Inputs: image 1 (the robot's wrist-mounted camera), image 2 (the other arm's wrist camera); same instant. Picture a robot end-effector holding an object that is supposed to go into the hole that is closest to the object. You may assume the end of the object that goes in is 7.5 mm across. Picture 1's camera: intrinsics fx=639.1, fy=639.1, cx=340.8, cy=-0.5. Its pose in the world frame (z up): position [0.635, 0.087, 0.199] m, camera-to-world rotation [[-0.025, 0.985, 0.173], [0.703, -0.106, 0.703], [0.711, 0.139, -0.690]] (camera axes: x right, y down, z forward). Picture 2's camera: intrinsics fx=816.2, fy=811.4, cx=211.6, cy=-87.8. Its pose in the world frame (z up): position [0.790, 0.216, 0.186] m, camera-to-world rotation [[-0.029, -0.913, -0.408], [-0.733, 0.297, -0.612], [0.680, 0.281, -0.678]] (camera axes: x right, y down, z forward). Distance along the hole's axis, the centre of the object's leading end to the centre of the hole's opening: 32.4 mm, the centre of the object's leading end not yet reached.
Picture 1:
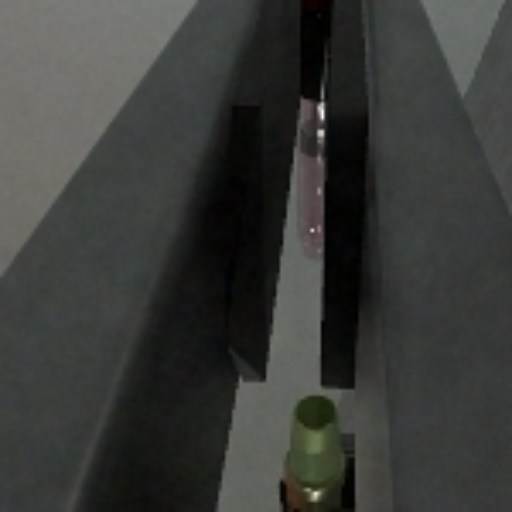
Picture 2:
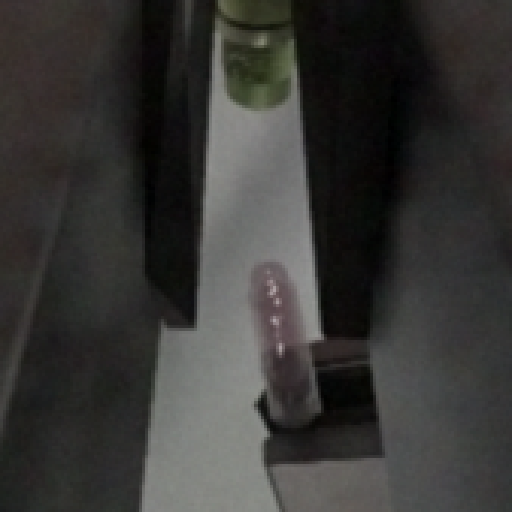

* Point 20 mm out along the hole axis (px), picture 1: (316,310)
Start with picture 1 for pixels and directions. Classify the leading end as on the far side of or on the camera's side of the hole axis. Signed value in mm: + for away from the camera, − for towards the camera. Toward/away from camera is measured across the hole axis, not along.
-1.6
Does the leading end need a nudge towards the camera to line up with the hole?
No
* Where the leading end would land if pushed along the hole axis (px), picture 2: (271,91)
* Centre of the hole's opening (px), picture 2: (258,90)
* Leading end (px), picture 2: (268,276)
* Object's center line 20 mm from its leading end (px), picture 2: (287,371)
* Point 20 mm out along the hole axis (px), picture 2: (258,210)
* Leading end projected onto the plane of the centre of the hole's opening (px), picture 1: (315,419)
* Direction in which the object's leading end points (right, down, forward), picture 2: [-0.17, -0.90, -0.39]
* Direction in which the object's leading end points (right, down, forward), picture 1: [-0.03, 0.95, 0.31]
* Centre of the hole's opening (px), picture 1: (315,412)
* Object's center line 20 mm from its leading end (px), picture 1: (319,145)
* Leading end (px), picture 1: (317,249)
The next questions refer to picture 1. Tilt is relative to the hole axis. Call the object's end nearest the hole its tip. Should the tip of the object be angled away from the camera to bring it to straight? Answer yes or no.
no
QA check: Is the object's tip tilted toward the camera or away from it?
The tip is tilted 9° away from the camera.
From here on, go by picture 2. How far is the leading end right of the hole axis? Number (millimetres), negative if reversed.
+1.6
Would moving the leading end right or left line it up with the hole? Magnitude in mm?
1.6 mm left
